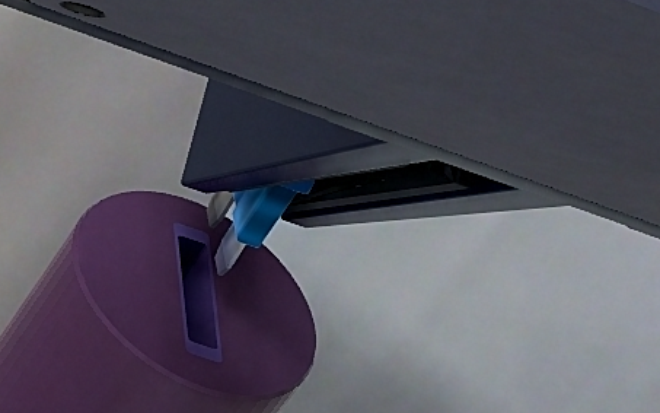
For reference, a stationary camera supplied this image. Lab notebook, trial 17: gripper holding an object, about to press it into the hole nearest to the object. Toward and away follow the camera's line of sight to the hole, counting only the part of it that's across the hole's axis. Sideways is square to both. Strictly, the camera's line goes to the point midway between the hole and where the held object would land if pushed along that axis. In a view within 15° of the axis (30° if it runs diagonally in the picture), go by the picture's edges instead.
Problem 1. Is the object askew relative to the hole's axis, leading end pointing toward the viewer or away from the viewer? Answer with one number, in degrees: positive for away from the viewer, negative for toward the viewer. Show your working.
Leading end at [214, 242]
10 mm back along its center line: [252, 182]
If it were straight, that would be at [253, 187]
The difference has a component of 4.0 px away from the viewer
At about 4.75 px/mm, that's 4.0 / 4.75 = 0.8 mm
Its rear end leans asin(0.8 / 10) = 5° that way, so its leading end points toward the viewer
Answer: -5

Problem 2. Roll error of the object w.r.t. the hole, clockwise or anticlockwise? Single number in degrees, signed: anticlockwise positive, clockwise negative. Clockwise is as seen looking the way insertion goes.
-1

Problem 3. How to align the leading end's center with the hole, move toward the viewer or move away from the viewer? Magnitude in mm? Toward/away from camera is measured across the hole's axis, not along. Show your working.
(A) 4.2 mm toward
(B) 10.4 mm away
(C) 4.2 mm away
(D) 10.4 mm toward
Leading end at [214, 242], hole at [197, 291]
Gap along the axis ≈ 4.4 mm
Pushed straight in, it lands at [197, 266]
Its miss has a component of 20.3 px away from the viewer
Scale that way ≈ 4.86 px/mm
Offset = 20.3 / 4.86 = 4.2 mm
Answer: A

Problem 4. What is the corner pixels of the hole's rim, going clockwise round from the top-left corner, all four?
[177, 234], [206, 244], [217, 350], [188, 340]

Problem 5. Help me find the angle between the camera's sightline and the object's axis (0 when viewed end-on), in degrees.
59

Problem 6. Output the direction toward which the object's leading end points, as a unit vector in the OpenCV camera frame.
[-0.48, 0.73, 0.49]

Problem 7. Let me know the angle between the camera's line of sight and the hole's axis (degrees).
54

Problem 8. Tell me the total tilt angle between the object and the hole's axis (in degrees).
5
